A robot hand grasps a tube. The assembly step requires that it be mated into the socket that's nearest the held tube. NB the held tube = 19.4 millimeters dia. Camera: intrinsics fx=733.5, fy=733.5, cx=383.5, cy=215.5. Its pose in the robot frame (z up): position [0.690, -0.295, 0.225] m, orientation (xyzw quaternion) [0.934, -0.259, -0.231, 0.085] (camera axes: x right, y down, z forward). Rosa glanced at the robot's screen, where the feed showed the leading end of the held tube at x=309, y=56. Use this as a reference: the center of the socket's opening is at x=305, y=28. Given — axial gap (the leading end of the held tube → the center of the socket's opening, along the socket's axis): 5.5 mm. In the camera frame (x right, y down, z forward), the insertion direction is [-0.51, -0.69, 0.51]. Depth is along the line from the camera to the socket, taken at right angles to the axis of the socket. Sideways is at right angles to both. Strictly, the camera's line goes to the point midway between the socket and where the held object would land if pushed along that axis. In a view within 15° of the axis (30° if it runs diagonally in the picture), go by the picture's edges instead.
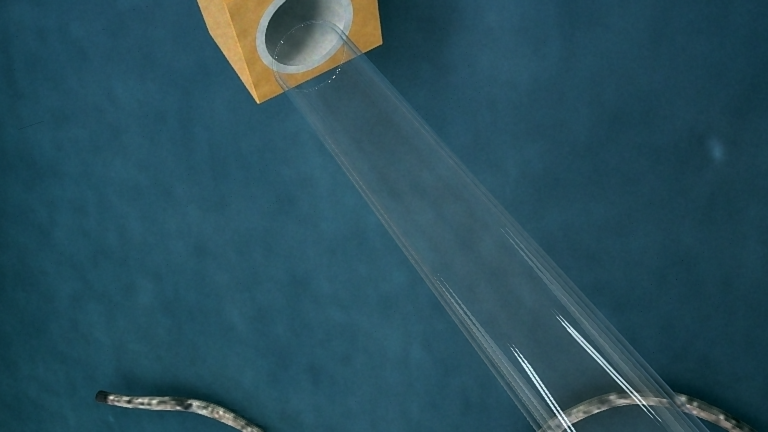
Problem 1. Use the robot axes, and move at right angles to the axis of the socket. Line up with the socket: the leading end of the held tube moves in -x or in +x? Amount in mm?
4 mm +x

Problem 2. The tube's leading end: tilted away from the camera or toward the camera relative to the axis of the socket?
away

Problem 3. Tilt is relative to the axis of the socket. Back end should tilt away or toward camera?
away

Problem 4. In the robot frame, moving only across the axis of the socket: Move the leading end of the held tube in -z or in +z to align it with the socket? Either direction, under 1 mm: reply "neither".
neither

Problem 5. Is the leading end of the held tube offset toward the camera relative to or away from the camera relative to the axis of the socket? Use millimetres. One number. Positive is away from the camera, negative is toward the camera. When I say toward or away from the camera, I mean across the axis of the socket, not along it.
+2

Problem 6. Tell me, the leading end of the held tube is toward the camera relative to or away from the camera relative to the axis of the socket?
away

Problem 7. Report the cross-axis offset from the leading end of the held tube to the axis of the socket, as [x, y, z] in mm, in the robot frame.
[3.7, 1.6, 0.4]
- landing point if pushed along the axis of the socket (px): x=299, y=43
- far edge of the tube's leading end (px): x=329, y=80

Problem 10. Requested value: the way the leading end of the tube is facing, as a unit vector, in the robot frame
[-0.37, 0.77, -0.52]

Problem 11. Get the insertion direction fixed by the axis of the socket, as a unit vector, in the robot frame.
[-0.32, 0.84, -0.45]
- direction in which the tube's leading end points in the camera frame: [-0.48, -0.64, 0.60]
